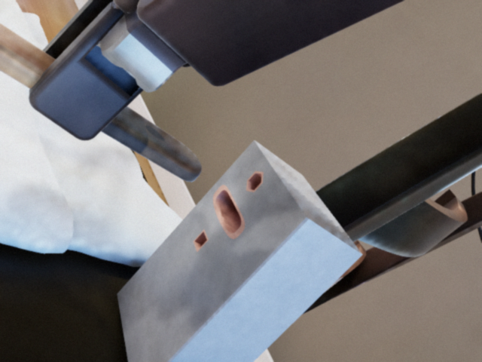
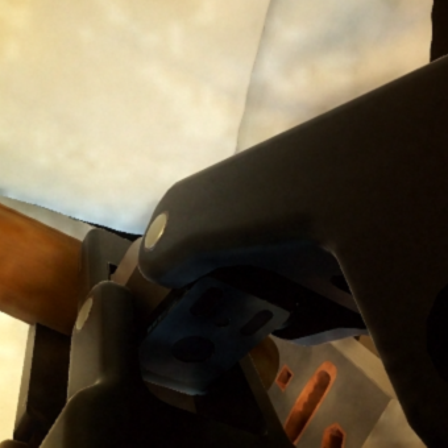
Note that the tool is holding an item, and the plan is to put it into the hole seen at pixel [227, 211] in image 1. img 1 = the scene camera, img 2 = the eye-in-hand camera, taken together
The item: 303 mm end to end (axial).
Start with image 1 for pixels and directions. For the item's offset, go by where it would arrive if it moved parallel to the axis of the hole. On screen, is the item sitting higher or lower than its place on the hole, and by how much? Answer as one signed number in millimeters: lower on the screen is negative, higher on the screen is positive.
+7.0 mm
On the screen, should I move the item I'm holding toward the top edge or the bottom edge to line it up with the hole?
bottom
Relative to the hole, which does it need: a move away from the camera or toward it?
toward
